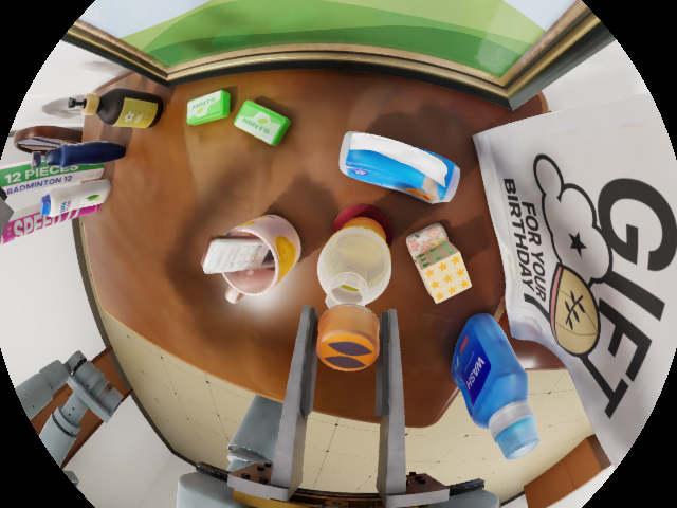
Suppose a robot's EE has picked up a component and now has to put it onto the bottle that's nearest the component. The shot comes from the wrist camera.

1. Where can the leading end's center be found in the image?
(349, 327)
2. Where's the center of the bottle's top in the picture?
(345, 301)
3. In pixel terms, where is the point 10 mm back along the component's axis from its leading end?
(348, 339)
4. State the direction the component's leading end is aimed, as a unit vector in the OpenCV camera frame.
[0.07, -0.41, 0.91]
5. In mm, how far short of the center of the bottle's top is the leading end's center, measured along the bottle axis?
31.5 mm
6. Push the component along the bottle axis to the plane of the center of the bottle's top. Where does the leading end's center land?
(354, 300)
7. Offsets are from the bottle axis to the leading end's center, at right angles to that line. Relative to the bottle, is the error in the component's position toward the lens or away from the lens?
Toward the lens
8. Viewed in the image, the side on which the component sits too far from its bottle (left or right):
Right
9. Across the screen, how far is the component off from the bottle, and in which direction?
5.7 mm to the right
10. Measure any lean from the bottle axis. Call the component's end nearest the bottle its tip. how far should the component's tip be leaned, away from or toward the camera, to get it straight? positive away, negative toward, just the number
+5°
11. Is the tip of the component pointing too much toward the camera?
Yes
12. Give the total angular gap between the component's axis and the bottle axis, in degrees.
8
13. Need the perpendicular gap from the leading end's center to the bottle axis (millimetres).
6.3
